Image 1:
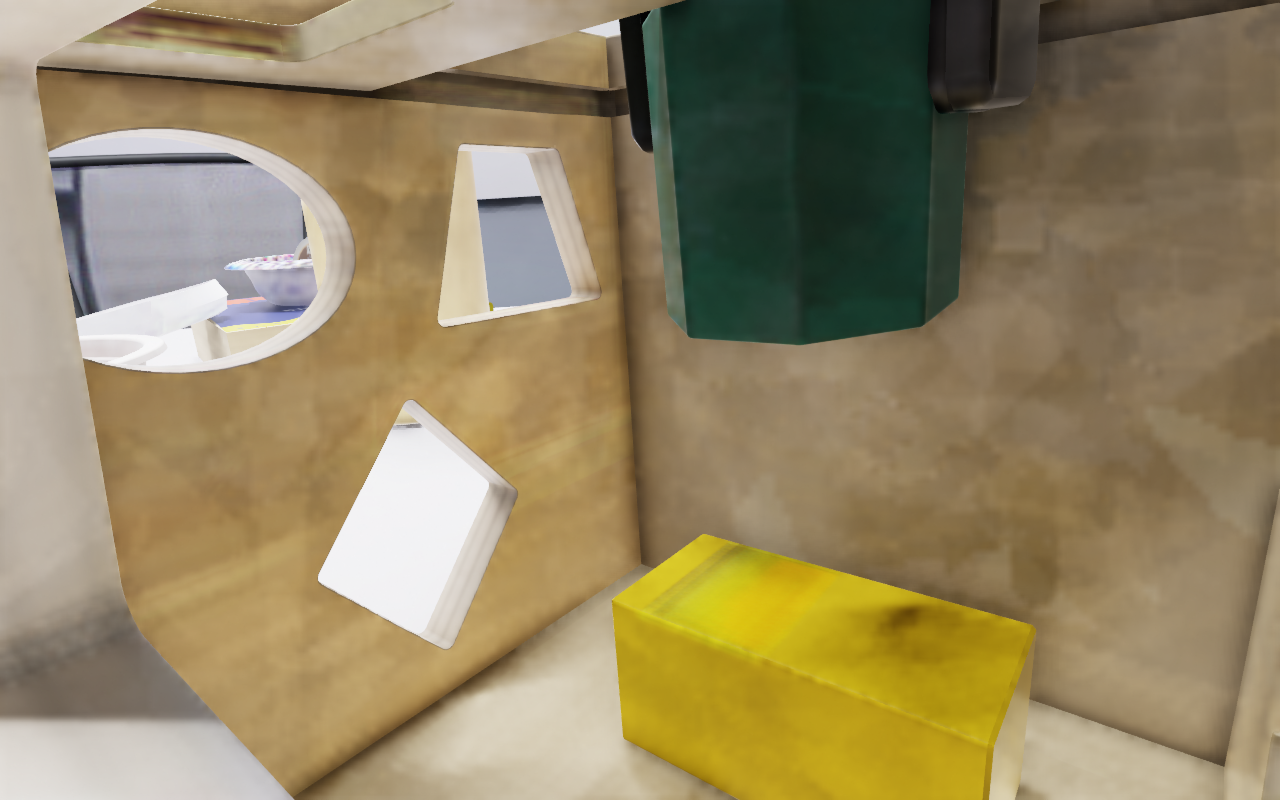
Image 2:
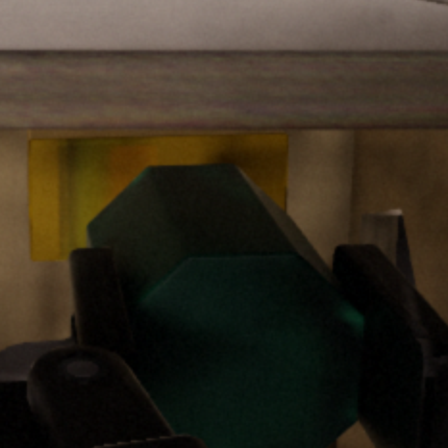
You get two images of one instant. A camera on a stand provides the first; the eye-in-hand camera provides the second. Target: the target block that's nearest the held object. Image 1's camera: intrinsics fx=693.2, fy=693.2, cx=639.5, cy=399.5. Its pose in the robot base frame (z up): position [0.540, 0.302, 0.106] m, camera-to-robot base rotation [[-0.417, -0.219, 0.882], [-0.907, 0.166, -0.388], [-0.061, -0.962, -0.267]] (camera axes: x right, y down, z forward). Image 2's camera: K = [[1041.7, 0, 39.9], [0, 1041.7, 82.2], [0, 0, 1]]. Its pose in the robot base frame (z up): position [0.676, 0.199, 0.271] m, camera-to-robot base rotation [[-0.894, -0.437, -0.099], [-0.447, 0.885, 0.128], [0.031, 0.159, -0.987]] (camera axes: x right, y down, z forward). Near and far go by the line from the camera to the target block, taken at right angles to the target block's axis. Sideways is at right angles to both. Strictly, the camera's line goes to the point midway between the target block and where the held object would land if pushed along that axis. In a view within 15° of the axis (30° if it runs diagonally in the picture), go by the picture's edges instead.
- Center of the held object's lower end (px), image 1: (805, 308)
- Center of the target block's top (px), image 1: (809, 610)
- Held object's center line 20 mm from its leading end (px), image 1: (799, 161)
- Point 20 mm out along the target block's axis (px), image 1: (810, 493)
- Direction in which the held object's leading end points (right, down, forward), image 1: [0.12, 0.94, 0.33]
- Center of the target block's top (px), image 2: (159, 198)
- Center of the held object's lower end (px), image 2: (188, 260)
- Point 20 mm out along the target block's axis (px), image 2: (173, 224)
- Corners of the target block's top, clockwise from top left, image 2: (27, 137), (290, 132), (287, 256), (30, 263)
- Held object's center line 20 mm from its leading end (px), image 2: (208, 310)
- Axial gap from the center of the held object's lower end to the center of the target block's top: 47.5 mm
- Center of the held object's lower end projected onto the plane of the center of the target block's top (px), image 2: (152, 191)
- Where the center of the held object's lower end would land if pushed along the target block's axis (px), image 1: (804, 602)
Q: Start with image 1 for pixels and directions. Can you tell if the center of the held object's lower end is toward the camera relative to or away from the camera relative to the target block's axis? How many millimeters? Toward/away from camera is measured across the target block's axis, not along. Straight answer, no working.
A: 2.1 mm away
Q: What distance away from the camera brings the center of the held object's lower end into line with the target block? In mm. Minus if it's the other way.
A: -2.1
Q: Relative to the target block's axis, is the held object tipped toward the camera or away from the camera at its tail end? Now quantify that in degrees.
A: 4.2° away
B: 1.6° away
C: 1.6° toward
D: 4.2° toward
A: D
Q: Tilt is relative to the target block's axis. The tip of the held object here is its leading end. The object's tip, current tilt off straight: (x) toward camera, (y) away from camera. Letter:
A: y
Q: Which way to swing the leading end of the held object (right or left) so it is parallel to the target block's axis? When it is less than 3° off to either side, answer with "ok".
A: ok
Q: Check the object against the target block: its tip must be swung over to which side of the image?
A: Left
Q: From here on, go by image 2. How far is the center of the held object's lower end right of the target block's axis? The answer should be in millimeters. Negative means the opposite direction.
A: -0.7
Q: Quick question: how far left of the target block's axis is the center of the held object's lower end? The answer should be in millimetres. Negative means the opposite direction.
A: +0.7
